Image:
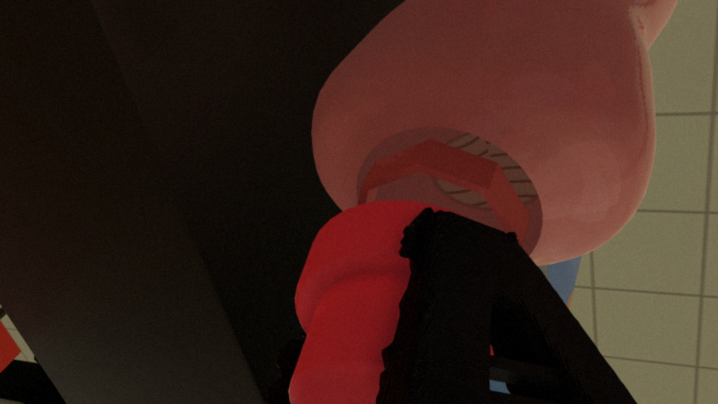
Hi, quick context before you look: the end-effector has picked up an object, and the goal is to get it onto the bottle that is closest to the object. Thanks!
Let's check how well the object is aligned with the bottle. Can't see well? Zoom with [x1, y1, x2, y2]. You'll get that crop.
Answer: [230, 44, 590, 404]
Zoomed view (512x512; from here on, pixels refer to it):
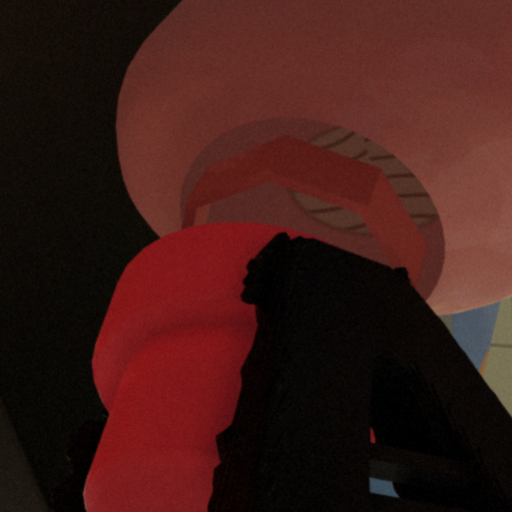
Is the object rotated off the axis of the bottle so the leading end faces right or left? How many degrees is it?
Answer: Left, 8°
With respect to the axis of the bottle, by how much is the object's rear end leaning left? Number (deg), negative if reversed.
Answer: -8
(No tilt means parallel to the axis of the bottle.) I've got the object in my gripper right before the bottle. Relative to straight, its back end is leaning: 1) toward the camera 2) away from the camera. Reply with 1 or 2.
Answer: 2
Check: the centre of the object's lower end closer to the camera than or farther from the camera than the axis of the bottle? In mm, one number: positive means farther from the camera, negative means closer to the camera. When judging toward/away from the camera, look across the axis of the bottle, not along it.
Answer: 4.6
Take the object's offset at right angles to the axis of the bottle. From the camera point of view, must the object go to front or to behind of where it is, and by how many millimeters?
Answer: To front, 4.6 mm
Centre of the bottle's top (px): [286, 277]
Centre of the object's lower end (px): [260, 336]
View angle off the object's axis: 49°
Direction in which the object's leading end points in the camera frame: [0.23, -0.66, 0.71]
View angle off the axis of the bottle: 43°
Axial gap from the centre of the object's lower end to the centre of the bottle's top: 6.4 mm
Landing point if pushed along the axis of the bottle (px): [275, 301]
